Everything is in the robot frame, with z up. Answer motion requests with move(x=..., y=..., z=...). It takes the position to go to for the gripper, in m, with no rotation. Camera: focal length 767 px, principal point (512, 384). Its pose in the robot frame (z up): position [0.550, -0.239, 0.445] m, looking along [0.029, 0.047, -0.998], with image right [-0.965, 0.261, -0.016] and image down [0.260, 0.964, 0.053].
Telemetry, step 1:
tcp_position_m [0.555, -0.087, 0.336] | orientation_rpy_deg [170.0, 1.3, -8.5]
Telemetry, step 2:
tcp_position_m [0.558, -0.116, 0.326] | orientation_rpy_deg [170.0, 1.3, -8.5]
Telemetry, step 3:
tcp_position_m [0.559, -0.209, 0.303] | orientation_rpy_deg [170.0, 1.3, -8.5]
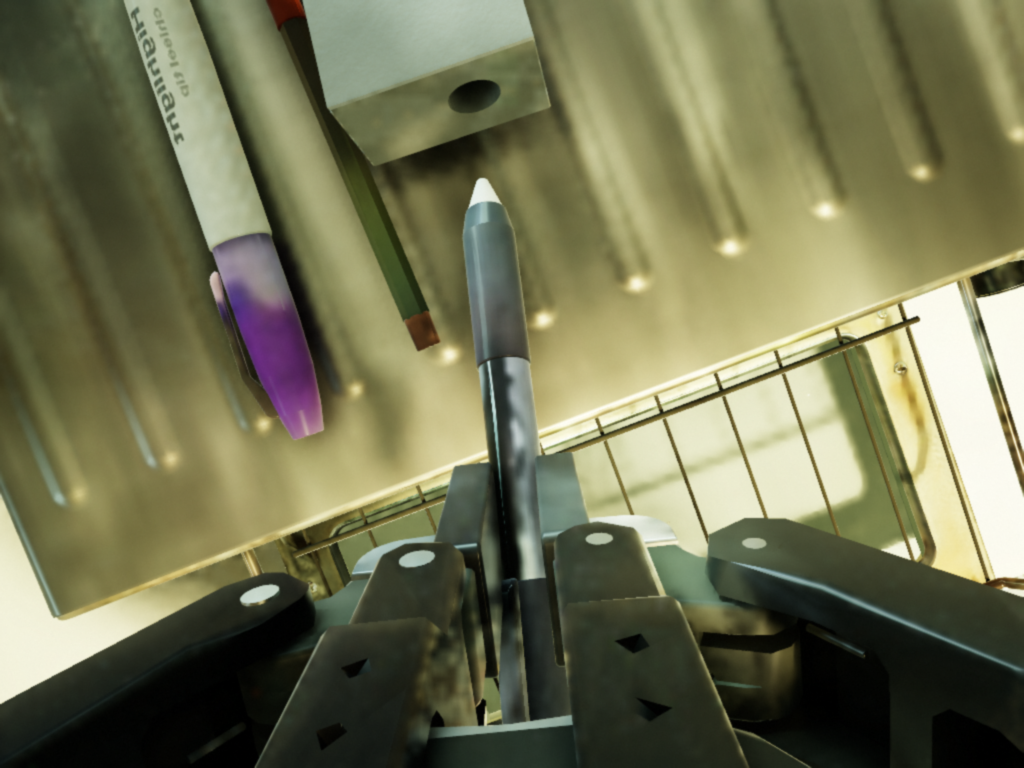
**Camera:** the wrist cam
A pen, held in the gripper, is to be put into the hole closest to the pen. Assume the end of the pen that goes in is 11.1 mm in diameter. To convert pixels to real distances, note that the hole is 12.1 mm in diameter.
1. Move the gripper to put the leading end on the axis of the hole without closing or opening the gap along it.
move(x=0.556, y=-0.209, z=0.303)
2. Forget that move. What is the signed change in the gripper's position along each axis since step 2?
[0.001, -0.093, -0.023]
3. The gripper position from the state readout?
[0.559, -0.209, 0.303]
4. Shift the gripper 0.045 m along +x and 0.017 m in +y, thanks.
move(x=0.604, y=-0.192, z=0.303)
